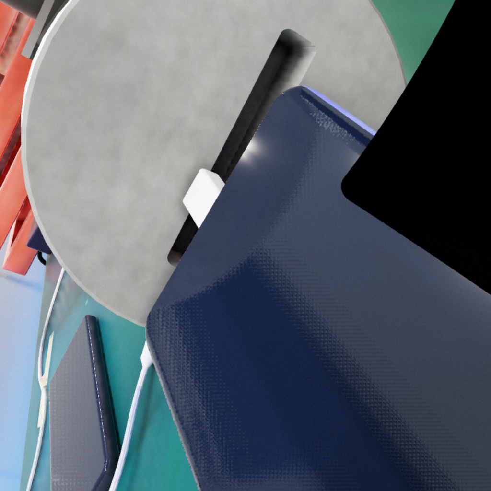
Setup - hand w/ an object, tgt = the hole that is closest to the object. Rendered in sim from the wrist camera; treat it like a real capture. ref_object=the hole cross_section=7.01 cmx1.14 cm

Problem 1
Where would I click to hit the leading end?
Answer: [199, 187]
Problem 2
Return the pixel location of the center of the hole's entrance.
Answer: [240, 156]
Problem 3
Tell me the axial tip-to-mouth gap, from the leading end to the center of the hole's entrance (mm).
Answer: 1.5 mm
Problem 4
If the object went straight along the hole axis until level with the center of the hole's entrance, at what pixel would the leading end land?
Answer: [198, 185]
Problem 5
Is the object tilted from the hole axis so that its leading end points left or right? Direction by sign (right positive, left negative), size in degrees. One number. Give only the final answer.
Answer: -2
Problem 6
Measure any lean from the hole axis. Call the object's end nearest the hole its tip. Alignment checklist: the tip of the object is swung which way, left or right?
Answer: left
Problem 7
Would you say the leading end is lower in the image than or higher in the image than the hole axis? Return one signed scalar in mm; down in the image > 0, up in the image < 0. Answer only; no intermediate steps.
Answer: 7.0
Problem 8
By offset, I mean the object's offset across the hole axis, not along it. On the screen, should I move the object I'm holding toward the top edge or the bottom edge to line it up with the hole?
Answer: top
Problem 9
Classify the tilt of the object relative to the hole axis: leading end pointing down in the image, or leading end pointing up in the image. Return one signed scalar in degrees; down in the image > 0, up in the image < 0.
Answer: -14
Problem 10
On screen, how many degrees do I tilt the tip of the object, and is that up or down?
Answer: 14°, down
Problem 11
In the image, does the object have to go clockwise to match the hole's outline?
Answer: Yes.
